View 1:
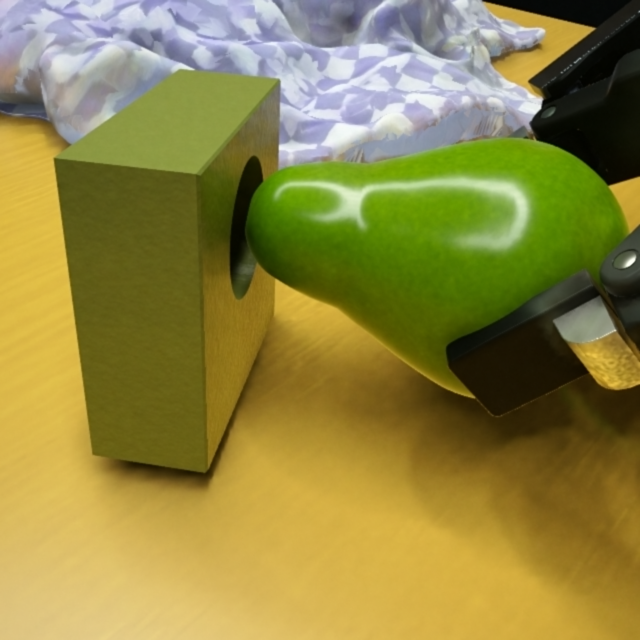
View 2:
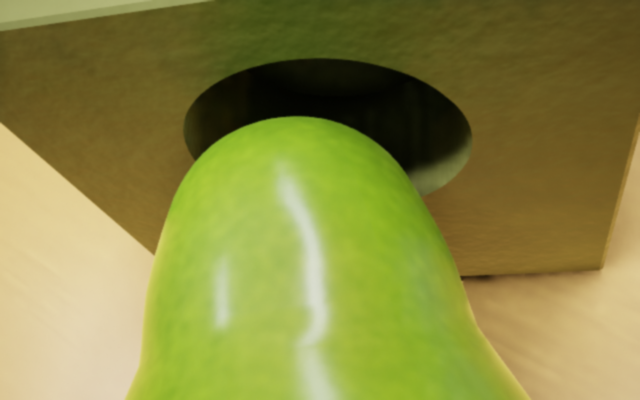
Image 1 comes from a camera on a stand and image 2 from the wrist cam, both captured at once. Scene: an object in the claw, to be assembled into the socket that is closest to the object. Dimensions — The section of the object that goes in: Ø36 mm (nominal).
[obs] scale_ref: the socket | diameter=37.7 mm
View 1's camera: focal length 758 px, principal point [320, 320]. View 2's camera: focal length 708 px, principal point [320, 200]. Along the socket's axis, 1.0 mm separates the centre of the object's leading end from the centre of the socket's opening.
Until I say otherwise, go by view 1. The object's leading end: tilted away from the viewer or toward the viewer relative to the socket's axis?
Toward
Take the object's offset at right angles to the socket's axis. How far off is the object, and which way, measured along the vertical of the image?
4.0 mm toward the top
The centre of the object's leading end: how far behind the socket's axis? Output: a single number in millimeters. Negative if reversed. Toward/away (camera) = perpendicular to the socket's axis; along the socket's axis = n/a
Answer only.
-6.5
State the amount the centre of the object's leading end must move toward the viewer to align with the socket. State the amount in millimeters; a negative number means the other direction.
-6.5
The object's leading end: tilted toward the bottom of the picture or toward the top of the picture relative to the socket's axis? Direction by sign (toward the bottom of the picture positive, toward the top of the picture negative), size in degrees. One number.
-6
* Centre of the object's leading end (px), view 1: [248, 212]
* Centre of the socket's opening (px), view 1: [248, 228]
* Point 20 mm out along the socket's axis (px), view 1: [323, 237]
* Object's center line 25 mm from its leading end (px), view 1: [343, 235]
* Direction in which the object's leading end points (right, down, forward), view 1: [-0.97, -0.21, -0.12]
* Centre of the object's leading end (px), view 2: [280, 132]
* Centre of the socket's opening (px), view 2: [326, 149]
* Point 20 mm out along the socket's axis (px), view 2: [318, 292]
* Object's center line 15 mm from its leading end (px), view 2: [295, 247]
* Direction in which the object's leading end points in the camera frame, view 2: [-0.14, -0.94, 0.31]
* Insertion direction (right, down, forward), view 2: [0.05, -0.89, 0.45]
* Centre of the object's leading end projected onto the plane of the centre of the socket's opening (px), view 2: [281, 125]
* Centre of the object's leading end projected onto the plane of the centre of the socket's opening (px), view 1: [244, 212]
